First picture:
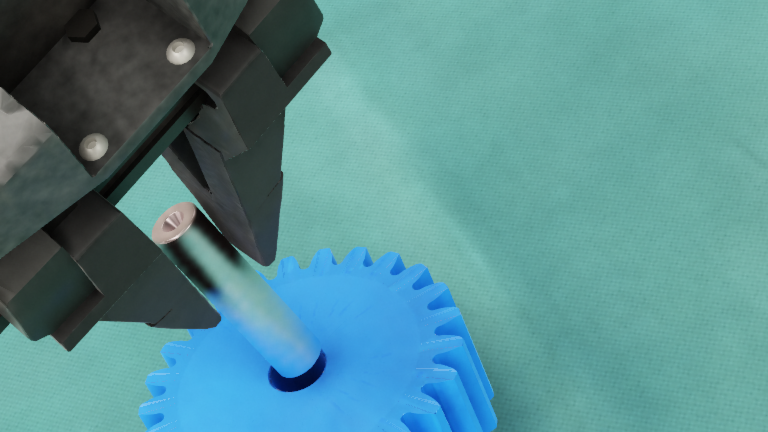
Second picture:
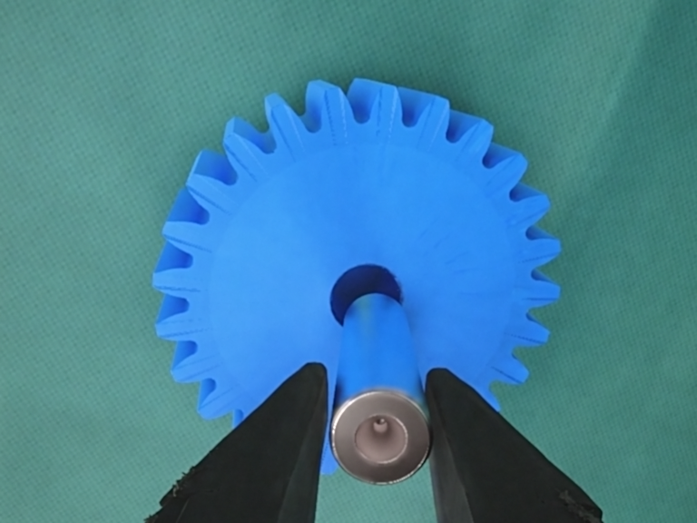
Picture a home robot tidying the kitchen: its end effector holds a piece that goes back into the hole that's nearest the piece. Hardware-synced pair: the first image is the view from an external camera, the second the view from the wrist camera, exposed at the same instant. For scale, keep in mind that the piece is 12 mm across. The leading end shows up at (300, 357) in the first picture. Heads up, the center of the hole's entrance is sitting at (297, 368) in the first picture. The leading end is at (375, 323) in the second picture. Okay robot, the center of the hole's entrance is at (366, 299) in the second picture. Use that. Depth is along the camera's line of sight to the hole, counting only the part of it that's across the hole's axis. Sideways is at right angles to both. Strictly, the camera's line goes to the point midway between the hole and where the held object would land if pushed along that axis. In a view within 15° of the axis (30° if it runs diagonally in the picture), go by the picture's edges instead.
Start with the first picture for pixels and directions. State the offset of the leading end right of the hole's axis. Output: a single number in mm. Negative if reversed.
1.7
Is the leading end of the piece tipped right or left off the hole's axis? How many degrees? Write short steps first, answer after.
Leading end at (300, 357)
50 mm back along its center line: (172, 221)
If it were straight, that would be at (221, 203)
The difference has a component of 51.4 px left
At about 4.67 px/mm, that's 51.4 / 4.67 = 11.0 mm
Its rear end leans asin(11.0 / 50) = 13° that way, so its leading end points right
So: 13° right
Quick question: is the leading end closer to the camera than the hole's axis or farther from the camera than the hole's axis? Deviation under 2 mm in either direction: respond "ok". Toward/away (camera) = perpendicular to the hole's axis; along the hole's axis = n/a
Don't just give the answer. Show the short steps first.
The first picture: leading end at (300, 357), hole at (297, 368)
The second picture: leading end at (375, 323), hole at (366, 299)
Let g be the gap along the axis, d the offset away from the first picture's camera, and s the offset to the right in the first picture
s ≈ 1.7 mm
In the first picture it looks 1.8 mm out along the axis: 0.74 g + 0.67 d = 1.8
In the second picture it looks 4.9 mm out along the axis: 0.4 g - 0.66 d + 0.64 s = 4.9
Solving: g = 4.9 mm, d = -2.8 mm
So: closer
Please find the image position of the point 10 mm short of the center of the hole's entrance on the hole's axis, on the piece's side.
(282, 339)
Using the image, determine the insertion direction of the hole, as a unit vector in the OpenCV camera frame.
[0.31, 0.71, 0.63]
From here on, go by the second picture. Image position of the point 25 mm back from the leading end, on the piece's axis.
(377, 366)
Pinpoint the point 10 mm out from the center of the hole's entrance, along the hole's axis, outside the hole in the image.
(377, 319)
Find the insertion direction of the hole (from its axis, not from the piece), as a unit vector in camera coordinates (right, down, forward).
[-0.16, -0.31, 0.94]
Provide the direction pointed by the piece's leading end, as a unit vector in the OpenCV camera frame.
[0.03, -0.17, 0.99]
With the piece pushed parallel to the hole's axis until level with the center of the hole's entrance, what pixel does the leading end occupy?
(370, 313)
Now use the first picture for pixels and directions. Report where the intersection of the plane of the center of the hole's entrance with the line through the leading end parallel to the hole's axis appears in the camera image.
(307, 371)
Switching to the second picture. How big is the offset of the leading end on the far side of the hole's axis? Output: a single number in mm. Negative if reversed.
3.2
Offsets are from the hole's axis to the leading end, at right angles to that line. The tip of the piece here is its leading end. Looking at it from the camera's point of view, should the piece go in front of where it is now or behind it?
front
